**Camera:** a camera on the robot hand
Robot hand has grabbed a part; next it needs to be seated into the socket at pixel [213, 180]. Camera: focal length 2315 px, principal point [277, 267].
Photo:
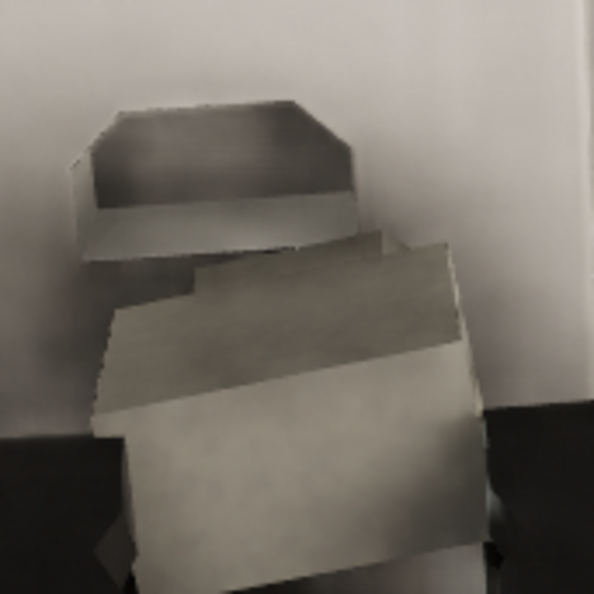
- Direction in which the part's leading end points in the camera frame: [0.02, -0.35, 0.94]
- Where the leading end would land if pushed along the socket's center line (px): [302, 290]

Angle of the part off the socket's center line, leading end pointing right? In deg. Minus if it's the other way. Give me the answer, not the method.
0
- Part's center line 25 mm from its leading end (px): [299, 467]
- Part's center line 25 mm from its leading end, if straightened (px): [299, 461]

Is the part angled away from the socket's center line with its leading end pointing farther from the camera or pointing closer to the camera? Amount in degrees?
Closer, 1°

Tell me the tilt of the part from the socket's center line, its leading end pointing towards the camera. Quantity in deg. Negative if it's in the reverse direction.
1

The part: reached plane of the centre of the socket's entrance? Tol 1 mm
No

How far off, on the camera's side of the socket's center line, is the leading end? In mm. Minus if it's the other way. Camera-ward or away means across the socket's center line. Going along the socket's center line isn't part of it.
-7.3

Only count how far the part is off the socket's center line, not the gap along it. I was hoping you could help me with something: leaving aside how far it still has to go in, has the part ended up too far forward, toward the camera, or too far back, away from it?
back
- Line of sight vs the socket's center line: 18°
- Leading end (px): [302, 305]
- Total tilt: 1°
